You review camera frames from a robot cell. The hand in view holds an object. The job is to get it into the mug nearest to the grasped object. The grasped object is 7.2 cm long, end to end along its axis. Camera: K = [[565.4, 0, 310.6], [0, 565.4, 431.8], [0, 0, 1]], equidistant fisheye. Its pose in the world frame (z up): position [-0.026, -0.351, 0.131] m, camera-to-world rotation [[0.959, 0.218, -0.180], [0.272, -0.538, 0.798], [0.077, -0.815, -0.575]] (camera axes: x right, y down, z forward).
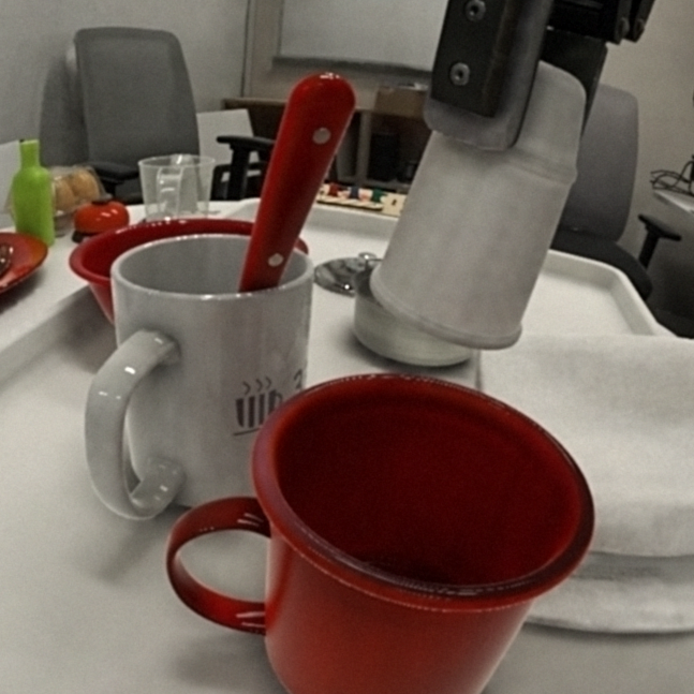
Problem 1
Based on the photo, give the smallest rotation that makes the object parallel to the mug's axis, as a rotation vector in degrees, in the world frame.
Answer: [-2, -10, 0]
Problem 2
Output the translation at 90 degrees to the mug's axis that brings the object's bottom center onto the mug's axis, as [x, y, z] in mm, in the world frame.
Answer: [4.6, -33.7, 0.0]
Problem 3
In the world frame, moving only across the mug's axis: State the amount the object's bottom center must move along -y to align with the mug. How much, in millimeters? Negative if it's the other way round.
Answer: 34
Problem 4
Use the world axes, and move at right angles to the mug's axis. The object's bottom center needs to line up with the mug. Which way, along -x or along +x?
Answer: +x
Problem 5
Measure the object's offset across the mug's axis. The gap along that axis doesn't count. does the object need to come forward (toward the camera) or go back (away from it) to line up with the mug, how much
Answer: forward, 34 mm
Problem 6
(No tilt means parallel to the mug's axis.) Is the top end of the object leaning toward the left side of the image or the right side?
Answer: Right side
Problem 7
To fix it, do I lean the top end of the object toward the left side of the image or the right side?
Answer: Left side
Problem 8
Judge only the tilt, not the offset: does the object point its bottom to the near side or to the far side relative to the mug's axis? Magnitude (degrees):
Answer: Far side, 2°
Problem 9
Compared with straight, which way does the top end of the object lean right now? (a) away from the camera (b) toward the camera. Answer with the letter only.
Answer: b
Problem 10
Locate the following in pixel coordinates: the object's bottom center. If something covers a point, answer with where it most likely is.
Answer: [445, 305]
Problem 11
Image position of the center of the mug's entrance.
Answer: [432, 459]
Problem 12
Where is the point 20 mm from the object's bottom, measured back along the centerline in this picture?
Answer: [470, 242]
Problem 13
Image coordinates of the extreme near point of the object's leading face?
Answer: [436, 339]
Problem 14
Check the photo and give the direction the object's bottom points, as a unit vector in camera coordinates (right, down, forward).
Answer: [-0.22, 0.74, 0.63]
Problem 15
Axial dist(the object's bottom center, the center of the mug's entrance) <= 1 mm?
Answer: No
